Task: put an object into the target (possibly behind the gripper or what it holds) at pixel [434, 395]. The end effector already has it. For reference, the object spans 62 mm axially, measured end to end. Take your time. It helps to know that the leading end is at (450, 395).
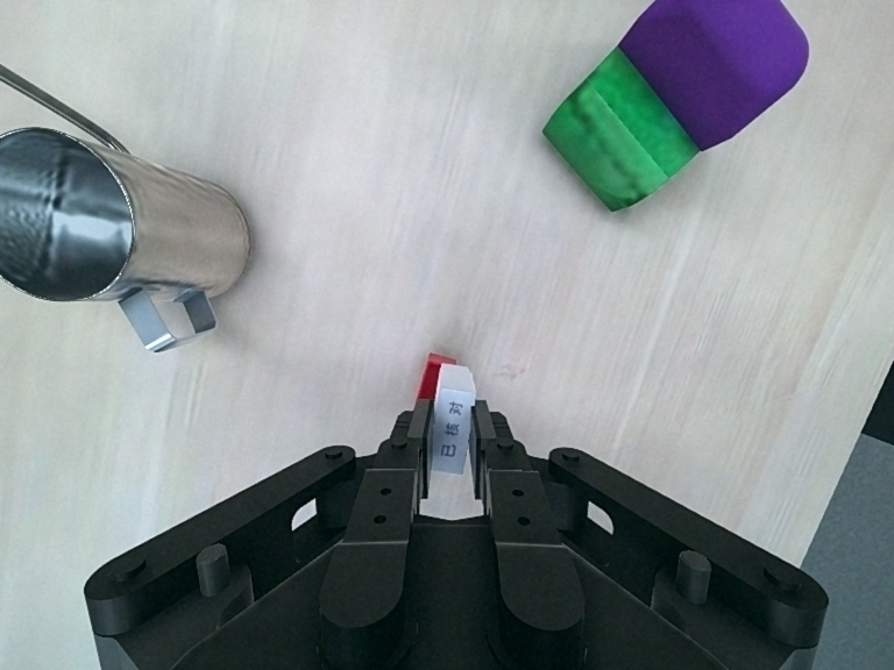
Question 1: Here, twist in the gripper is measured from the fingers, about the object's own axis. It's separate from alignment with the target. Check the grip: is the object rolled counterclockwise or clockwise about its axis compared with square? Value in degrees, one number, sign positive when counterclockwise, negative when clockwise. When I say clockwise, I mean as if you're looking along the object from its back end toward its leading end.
-9
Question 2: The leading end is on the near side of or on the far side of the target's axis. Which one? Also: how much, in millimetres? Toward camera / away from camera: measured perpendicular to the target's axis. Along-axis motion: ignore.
Near side, 0.9 mm
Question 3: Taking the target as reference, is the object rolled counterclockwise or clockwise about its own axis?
Counterclockwise
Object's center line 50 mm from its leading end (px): (451, 422)
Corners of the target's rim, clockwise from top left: (429, 362), (456, 369), (439, 427), (412, 419)
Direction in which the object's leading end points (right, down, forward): [0.00, -0.07, 1.00]
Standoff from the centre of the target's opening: 2.5 mm
